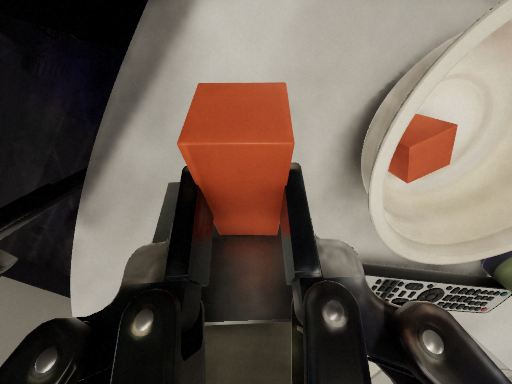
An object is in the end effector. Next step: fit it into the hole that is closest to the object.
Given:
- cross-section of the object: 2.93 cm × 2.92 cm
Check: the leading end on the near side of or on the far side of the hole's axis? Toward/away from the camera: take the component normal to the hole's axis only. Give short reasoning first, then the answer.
Leading end at (249, 209), hole at (225, 211)
Gap along the axis ≈ 1.8 mm
Pushed straight in, it lands at (249, 211)
Its miss has a component of 5.0 px to the near side
Scale that way ≈ 1.6 px/mm
Offset = 5.0 / 1.6 = 3.1 mm
So: near side

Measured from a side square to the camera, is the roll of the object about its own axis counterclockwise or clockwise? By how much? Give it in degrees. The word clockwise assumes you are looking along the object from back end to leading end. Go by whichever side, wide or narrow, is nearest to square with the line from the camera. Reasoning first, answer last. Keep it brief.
Across its leading end, its midline runs from (222, 209) to (276, 209)
Square to the camera, that would run from (222, 212) to (276, 206)
So it's rolled about 7° clockwise
So: 7° clockwise

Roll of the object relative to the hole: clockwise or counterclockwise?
clockwise

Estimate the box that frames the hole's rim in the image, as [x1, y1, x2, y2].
[194, 187, 254, 238]

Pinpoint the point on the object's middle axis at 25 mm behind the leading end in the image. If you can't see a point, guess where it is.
(246, 181)

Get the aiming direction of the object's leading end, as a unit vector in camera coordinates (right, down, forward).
[0.02, 0.56, 0.83]

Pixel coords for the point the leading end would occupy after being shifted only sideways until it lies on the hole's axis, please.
(225, 209)
